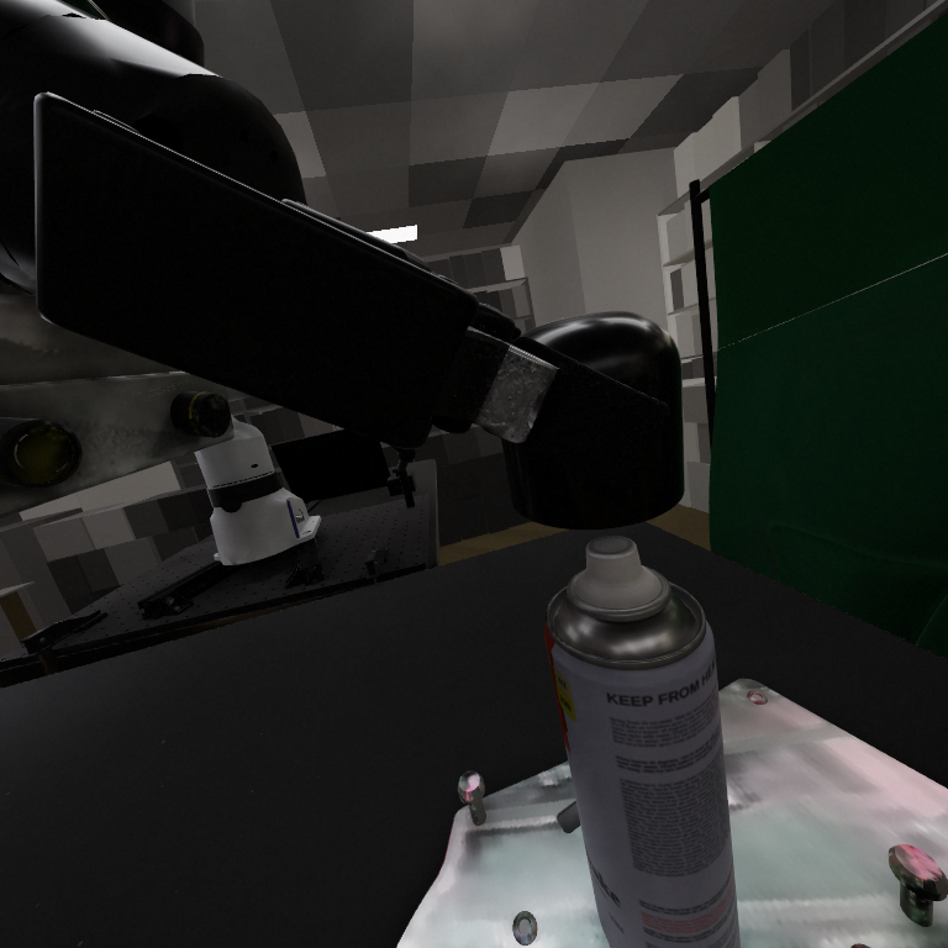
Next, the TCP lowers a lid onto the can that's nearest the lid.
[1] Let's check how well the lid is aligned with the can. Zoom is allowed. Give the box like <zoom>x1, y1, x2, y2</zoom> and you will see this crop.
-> <zoom>480, 320, 780, 620</zoom>
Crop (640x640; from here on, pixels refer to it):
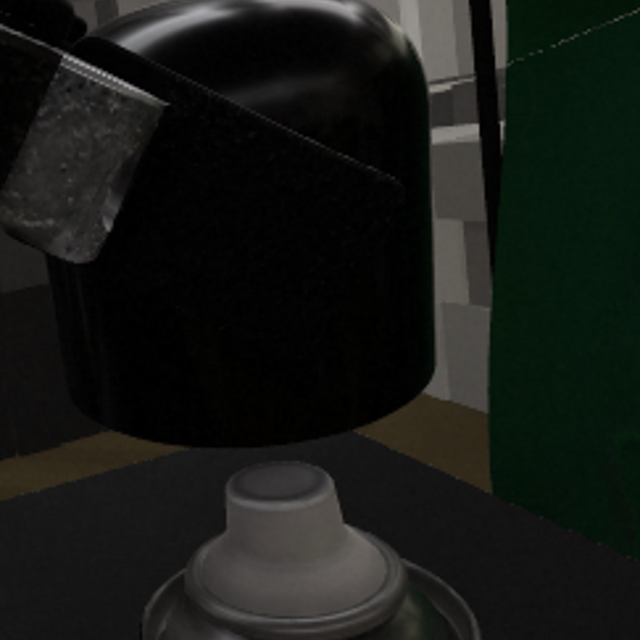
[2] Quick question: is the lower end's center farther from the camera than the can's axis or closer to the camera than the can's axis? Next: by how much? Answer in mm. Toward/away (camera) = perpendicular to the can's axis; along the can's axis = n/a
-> 5 mm farther
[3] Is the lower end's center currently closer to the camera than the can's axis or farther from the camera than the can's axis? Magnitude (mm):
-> 5 mm farther
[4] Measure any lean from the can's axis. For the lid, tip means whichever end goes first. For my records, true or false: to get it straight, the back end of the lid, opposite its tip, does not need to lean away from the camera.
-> False
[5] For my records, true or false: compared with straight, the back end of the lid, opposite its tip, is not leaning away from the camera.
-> True
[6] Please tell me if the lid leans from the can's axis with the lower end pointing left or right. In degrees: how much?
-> 3° left
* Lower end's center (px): x=237, y=359
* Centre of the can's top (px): x=277, y=480
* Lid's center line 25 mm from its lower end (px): x=222, y=201
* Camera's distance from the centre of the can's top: 13.2 cm
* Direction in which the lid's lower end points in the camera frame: [0.19, 0.92, 0.35]
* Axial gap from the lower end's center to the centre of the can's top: 18 mm
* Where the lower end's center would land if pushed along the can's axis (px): x=254, y=468
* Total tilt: 8°
